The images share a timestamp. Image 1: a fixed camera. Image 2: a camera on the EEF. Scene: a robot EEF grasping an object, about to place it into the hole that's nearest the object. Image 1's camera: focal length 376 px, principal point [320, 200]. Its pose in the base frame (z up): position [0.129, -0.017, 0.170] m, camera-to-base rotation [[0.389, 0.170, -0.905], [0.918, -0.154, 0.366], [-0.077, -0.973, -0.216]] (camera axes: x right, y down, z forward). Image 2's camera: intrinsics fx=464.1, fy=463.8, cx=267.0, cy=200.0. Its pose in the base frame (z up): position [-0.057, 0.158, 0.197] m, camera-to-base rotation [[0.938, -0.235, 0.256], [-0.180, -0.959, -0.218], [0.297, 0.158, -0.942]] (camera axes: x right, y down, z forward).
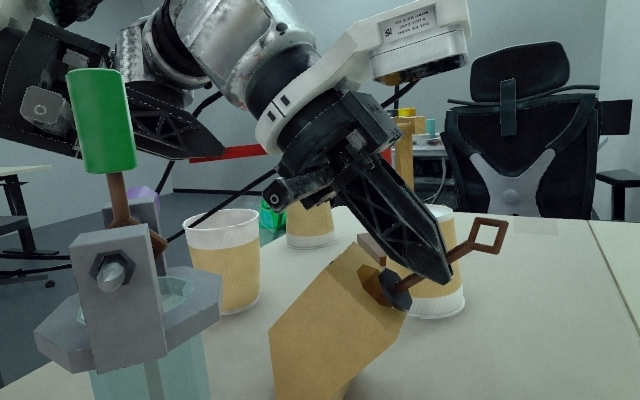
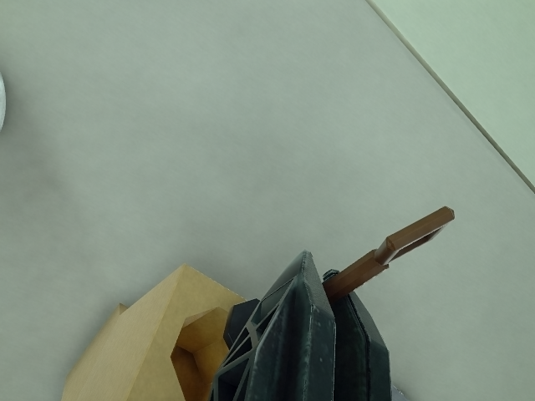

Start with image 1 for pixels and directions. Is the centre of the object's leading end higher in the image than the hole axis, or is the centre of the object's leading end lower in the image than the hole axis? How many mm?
7.6 mm lower
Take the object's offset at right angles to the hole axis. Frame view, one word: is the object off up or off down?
down
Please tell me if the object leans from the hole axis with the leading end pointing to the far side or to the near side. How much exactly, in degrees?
1 deg to the near side
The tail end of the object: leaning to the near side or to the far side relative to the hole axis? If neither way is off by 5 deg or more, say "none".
none
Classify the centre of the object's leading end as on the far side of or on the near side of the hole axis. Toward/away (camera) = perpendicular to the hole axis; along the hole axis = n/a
near side
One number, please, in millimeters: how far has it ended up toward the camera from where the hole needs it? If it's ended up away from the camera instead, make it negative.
+5.6 mm
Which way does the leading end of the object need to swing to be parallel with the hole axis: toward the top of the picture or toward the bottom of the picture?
down
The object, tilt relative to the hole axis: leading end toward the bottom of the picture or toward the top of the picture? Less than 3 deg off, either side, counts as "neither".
up
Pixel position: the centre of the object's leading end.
[393, 290]
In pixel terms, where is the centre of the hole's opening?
[378, 285]
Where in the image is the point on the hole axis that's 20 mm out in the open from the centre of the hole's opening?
[401, 263]
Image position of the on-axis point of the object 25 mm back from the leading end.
[430, 268]
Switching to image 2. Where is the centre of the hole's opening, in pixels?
[220, 359]
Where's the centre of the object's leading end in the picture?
[258, 341]
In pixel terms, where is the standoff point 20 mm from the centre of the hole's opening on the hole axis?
[258, 342]
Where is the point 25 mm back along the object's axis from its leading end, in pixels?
[314, 303]
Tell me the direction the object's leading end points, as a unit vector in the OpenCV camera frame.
[-0.62, 0.57, 0.54]
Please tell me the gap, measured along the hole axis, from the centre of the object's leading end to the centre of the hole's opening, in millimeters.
7.6
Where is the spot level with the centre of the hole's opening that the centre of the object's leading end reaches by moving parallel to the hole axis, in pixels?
[244, 347]
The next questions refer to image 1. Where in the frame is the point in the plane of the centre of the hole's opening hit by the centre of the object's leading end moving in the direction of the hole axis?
[384, 299]
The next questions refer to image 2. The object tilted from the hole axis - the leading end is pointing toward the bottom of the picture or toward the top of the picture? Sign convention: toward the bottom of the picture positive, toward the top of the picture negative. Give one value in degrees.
7
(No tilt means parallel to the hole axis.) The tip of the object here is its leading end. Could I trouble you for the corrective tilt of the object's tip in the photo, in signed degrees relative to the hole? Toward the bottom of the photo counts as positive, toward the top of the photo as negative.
-7°
